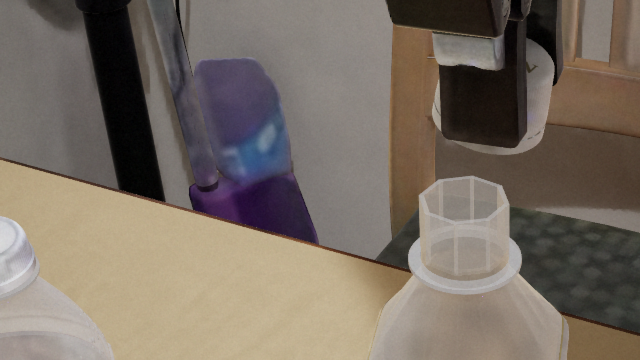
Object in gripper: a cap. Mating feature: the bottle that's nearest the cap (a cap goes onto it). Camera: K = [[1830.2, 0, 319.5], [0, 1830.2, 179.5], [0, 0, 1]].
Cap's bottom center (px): [487, 121]
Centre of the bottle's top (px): [463, 199]
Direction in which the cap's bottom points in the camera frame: [-0.13, 0.81, 0.58]
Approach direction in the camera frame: [0.05, 0.85, 0.53]
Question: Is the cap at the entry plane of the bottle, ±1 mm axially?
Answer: No
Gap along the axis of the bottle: 26 mm
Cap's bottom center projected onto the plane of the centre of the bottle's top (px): [488, 202]
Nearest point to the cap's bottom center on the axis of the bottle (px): [462, 118]
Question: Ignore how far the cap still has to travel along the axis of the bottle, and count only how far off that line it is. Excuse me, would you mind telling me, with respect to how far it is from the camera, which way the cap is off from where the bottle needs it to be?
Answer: Too near the camera
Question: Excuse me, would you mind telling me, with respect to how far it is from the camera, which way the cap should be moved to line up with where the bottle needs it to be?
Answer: Farther from the camera
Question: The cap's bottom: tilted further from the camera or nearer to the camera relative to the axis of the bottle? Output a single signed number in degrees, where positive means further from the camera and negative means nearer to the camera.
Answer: +3
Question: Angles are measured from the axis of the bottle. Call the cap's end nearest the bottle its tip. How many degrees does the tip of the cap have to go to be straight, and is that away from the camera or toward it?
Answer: 3°, toward the camera
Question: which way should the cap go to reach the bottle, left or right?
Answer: left
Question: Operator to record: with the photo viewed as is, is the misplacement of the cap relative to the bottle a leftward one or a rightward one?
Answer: Rightward
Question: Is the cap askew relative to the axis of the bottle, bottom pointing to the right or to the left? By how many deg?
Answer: Left, 11°
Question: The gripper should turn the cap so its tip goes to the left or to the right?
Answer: So the tip goes to the right.
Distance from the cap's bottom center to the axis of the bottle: 7 mm
